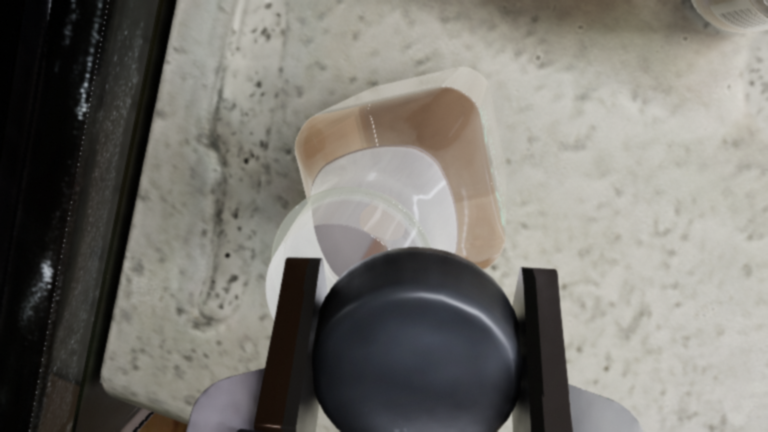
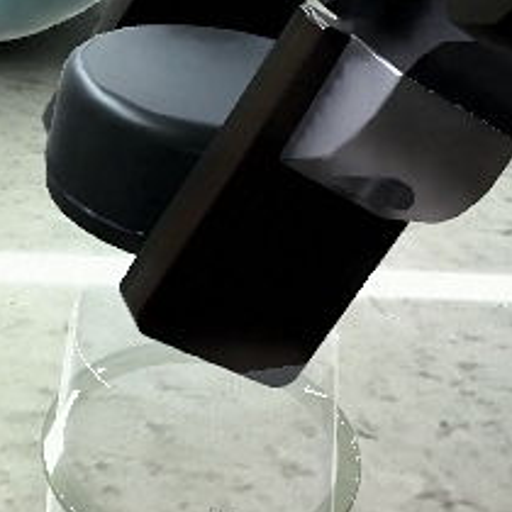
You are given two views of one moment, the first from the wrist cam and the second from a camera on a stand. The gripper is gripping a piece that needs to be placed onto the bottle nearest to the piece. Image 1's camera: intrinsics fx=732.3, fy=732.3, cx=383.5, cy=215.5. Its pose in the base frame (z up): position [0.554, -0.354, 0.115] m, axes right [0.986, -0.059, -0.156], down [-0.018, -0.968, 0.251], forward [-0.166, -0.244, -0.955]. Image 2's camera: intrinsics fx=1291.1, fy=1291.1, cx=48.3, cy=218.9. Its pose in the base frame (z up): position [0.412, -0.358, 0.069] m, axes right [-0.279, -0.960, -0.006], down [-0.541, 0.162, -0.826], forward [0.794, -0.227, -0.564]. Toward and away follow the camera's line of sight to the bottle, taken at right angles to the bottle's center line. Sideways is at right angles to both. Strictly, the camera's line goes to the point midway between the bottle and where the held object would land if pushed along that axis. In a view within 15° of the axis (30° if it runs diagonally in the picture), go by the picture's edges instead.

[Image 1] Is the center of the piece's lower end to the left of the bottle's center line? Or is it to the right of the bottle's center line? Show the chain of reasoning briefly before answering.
Leading end at (417, 334), bottle at (335, 295)
Gap along the axis ≈ 5.2 mm
Pushed straight on, it lands at (419, 324)
Its miss has a component of 89.0 px to the right
Scale that way ≈ 4.83 px/mm
Offset = 89.0 / 4.83 = 18.4 mm
Answer: right

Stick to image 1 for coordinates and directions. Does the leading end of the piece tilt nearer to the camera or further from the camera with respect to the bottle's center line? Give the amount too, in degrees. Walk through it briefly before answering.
Leading end at (417, 334)
10 mm back along its center line: (415, 363)
If it were straight, that would be at (411, 356)
The difference has a component of 4.9 px further from the camera
At about 4.86 px/mm, that's 4.9 / 4.86 = 1.0 mm
Its tail end leans asin(1.0 / 10) = 6° that way, so its leading end points nearer to the camera
Answer: nearer, 6°
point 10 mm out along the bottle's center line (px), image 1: (324, 313)
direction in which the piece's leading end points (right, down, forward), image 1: [0.07, -0.39, 0.92]
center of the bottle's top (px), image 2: (203, 323)
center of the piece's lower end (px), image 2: (201, 196)
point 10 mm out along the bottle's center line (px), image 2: (208, 252)
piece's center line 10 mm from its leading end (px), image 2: (215, 123)
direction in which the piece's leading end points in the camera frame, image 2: [-0.12, 0.88, 0.46]
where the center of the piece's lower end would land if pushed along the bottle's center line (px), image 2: (198, 231)
